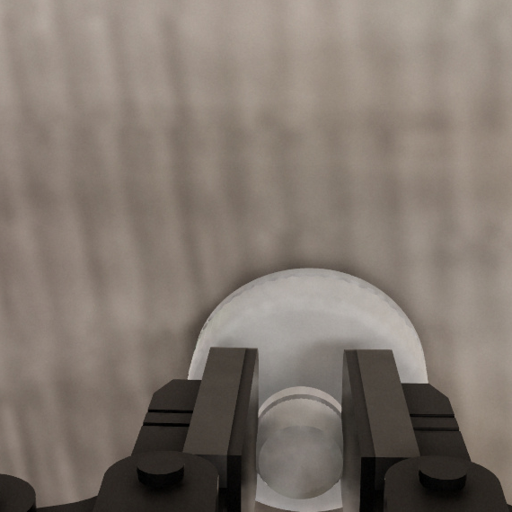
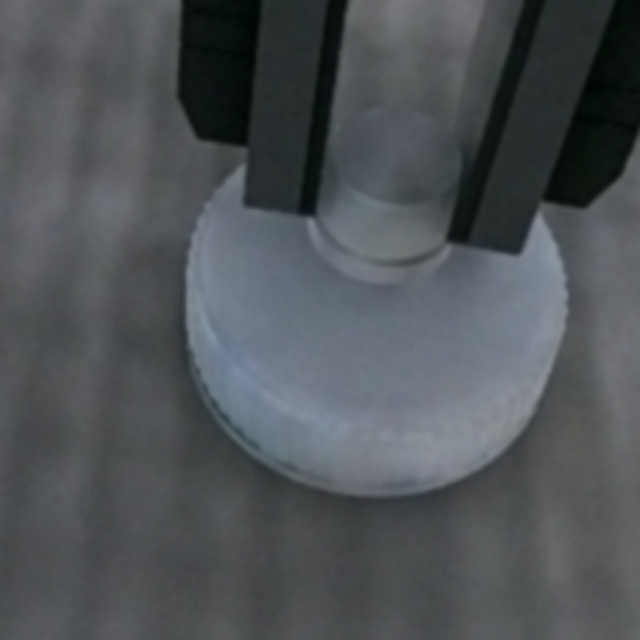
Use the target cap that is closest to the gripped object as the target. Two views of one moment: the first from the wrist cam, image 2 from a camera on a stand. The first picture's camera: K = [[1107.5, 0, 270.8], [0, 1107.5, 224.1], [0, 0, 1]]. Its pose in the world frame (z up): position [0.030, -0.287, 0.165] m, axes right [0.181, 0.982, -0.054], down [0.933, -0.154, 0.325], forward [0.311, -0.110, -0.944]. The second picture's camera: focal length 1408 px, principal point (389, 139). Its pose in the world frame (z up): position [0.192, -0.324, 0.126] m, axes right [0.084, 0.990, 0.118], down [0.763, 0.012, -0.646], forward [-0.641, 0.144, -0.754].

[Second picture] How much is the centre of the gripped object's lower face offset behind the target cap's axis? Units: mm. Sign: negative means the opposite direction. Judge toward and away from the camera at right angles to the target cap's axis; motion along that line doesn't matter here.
0.1
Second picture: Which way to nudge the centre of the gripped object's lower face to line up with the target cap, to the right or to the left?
Right
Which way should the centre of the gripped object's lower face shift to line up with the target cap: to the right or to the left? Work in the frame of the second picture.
Right
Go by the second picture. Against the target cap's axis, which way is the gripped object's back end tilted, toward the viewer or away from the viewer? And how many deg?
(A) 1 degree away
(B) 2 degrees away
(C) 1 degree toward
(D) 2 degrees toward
B
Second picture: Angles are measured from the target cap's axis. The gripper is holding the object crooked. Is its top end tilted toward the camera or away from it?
away
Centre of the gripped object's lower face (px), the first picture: (301, 428)
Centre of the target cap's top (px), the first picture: (306, 411)
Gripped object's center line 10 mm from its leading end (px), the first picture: (300, 461)
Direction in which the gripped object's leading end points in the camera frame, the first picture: [0.04, -0.30, 0.95]
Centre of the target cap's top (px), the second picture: (381, 261)
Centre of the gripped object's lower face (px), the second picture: (381, 225)
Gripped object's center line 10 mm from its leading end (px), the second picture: (395, 157)
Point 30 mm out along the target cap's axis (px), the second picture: (422, 51)
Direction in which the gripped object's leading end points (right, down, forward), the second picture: [-0.13, 0.66, 0.74]
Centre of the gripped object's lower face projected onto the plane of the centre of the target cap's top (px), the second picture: (375, 259)
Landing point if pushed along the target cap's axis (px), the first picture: (302, 410)
